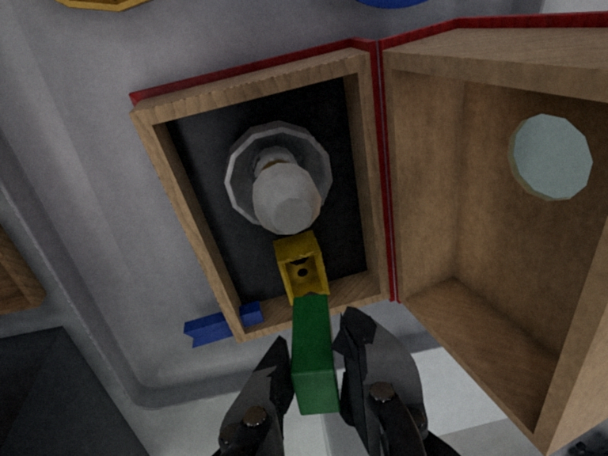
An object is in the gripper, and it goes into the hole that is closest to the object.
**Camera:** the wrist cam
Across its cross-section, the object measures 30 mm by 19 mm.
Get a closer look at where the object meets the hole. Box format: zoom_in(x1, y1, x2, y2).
zoom_in(250, 200, 470, 420)
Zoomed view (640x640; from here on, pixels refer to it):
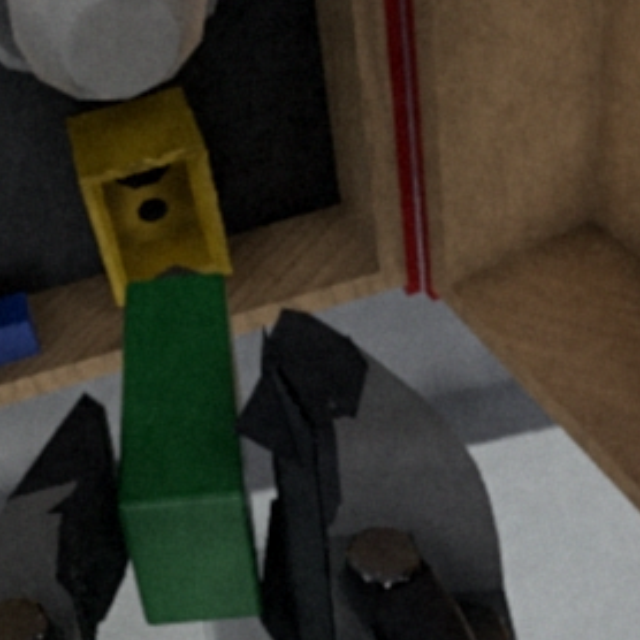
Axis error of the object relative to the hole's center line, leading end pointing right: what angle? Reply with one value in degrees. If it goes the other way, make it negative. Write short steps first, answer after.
Leading end at (182, 305)
50 mm back along its center line: (190, 525)
If it were straight, that would be at (251, 527)
The difference has a component of 57.3 px left
At about 6.41 px/mm, that's 57.3 / 6.41 = 8.9 mm
Its tail end leans asin(8.9 / 50) = 10° that way, so its leading end points right
Answer: 10
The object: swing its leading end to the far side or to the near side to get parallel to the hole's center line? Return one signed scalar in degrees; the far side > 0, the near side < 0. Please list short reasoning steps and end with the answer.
If it were straight, the object would be seen about 46° from end-on
It's seen about 42° from end-on
Its tail end leans 46 - 42 = 4° to the near side, so its leading end points to the far side
Answer: -4
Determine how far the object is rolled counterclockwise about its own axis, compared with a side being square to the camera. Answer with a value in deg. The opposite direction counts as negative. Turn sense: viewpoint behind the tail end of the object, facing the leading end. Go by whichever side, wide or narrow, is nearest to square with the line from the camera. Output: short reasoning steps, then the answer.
Across its leading end, its midline runs from (157, 308) to (207, 302)
Square to the camera, that would run from (156, 306) to (207, 304)
So it's rolled about 6° counterclockwise
Answer: 6
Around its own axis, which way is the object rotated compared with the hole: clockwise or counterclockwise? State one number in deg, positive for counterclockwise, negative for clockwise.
-4
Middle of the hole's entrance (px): (159, 229)
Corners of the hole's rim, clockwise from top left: (92, 185), (195, 155), (221, 269), (126, 297)
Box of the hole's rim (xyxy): [92, 155, 221, 297]
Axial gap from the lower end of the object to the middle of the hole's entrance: 23.1 mm
